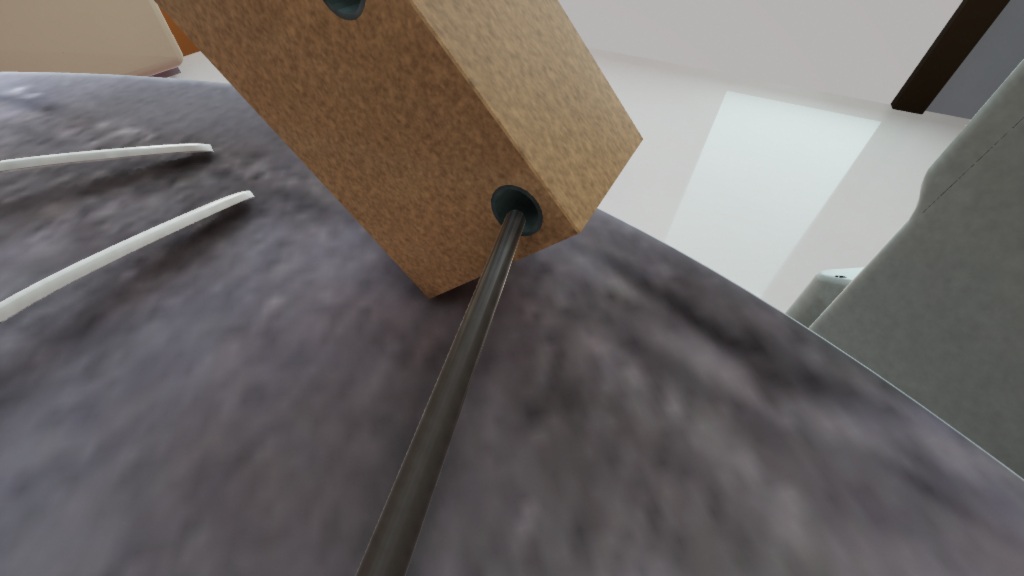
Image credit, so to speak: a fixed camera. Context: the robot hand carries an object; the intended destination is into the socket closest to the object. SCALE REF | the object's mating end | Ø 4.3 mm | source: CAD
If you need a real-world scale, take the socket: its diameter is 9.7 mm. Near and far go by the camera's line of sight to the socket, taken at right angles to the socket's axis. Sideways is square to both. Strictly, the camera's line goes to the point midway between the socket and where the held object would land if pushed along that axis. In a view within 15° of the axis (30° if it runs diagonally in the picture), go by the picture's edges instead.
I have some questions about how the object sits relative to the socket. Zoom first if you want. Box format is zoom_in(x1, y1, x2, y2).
zoom_in(390, 160, 590, 360)
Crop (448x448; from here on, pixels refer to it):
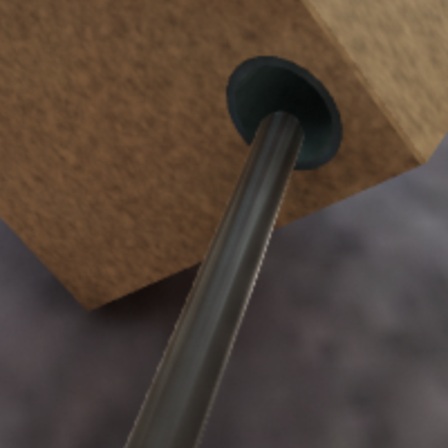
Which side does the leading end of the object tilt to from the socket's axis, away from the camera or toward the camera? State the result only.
away
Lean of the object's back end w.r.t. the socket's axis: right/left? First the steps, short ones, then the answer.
Leading end at [284, 125]
30 mm back along its center line: [183, 391]
If it were straight, that would be at [77, 360]
The difference has a component of 97.8 px right
At about 15.0 px/mm, that's 97.8 / 15.0 = 6.5 mm
Its back end leans asin(6.5 / 30) = 13° that way, so its leading end points left
Answer: right
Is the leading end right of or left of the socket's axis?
right
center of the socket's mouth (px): [282, 115]
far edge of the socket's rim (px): [257, 144]
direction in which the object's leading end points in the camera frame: [0.23, -0.70, 0.68]
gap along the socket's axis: 0.7 mm
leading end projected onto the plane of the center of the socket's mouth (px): [287, 121]
